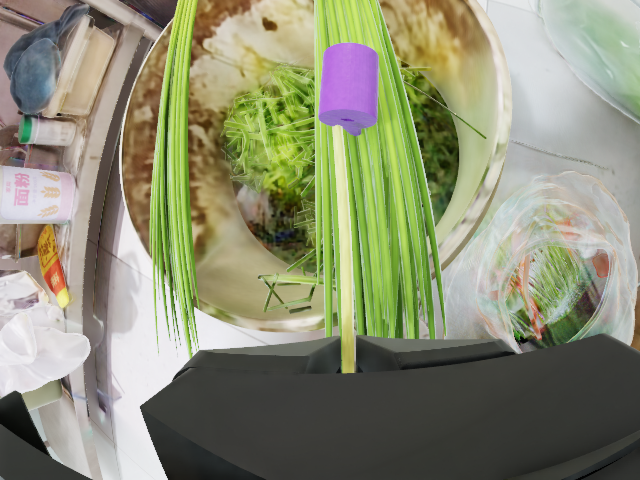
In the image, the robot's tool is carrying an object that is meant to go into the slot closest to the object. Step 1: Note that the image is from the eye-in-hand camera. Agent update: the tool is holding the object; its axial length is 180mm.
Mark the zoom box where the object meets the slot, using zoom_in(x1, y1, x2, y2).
zoom_in(290, 80, 410, 200)
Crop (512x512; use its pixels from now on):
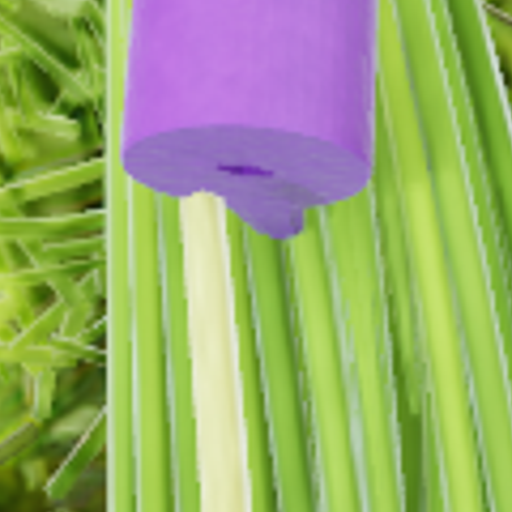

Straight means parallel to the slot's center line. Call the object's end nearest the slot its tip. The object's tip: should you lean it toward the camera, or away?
toward

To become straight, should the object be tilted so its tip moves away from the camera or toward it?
It should be tilted so its tip moves toward the camera.

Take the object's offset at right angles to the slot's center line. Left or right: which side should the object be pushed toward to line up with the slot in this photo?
right

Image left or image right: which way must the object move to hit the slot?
Image right

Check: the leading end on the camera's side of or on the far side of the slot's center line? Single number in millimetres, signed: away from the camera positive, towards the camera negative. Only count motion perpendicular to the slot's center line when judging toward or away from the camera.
-7.7

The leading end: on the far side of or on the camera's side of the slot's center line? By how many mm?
7.7 mm to the camera's side

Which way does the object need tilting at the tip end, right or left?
Right

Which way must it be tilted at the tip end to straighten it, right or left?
right
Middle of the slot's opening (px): (245,170)
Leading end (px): (201,190)
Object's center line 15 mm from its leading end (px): (209,343)
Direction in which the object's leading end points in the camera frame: [-0.03, -1.00, 0.04]

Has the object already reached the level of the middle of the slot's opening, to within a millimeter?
No
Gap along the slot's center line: 5.1 mm
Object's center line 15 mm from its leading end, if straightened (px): (190,347)
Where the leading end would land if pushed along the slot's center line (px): (204,140)
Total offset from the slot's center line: 8.7 mm
